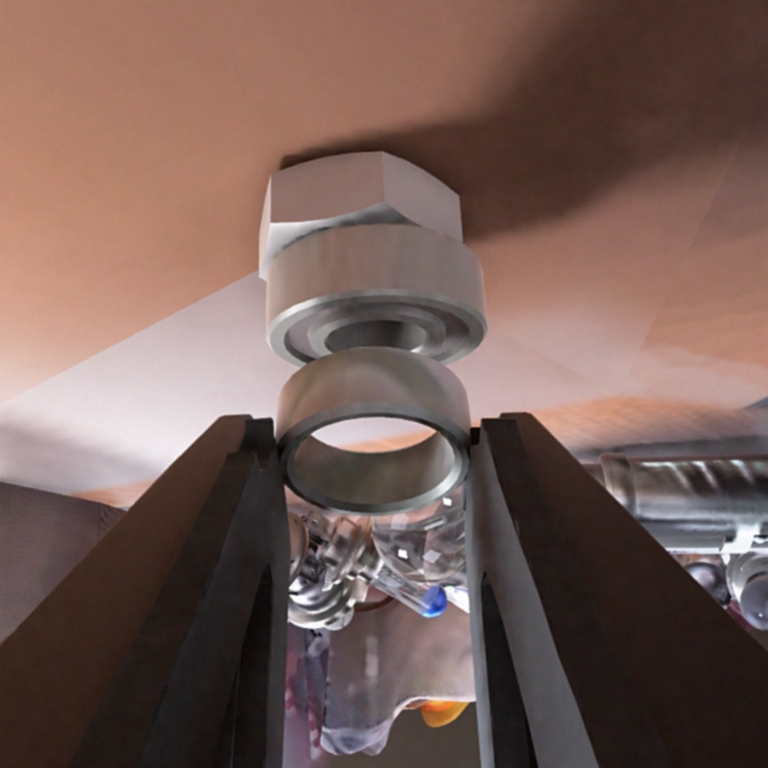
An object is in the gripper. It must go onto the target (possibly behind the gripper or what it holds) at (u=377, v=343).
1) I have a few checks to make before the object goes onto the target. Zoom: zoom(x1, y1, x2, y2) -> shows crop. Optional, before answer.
zoom(180, 130, 610, 560)
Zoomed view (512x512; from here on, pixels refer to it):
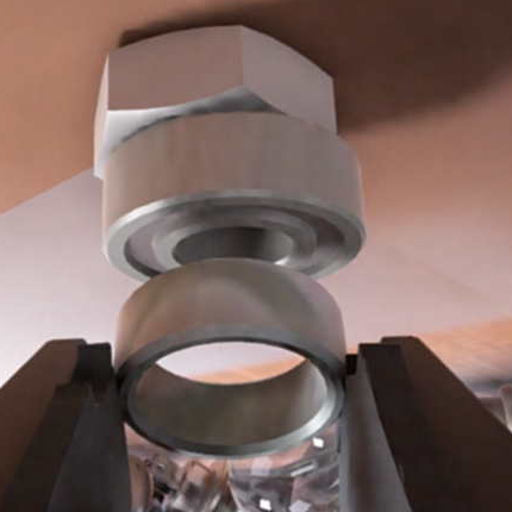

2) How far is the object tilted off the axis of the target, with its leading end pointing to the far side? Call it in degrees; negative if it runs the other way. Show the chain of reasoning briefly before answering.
If it were straight, the object would be seen about 73° from end-on
It's seen about 52° from end-on
Its tail end leans 73 - 52 = 21° to the near side, so its leading end points to the far side
So: 21

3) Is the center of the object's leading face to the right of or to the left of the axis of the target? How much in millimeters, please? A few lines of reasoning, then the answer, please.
Leading end at (229, 328), target at (234, 253)
Gap along the axis ≈ 6.8 mm
Pushed straight on, it lands at (228, 247)
Its miss has a component of 6.1 px left
Scale that way ≈ 12.3 px/mm
Offset = 6.1 / 12.3 = 0.5 mm
So: left, 0.5 mm

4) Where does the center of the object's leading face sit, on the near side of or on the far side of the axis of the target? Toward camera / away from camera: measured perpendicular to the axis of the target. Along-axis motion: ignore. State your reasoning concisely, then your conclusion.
Leading end at (229, 328), target at (234, 253)
Gap along the axis ≈ 6.8 mm
Pushed straight on, it lands at (228, 247)
Its miss has a component of 6.6 px to the near side
Scale that way ≈ 4.72 px/mm
Offset = 6.6 / 4.72 = 1.4 mm
So: near side
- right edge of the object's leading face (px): (342, 325)
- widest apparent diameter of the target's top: 263 px
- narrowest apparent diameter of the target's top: 101 px
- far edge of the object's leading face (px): (231, 390)
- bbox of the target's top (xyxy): [103, 195, 366, 297]
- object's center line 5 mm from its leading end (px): (231, 381)
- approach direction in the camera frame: [-0.02, -0.94, 0.33]
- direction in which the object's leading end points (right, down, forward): [-0.03, -0.77, 0.63]
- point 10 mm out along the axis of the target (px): (237, 372)
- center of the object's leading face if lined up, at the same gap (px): (236, 333)
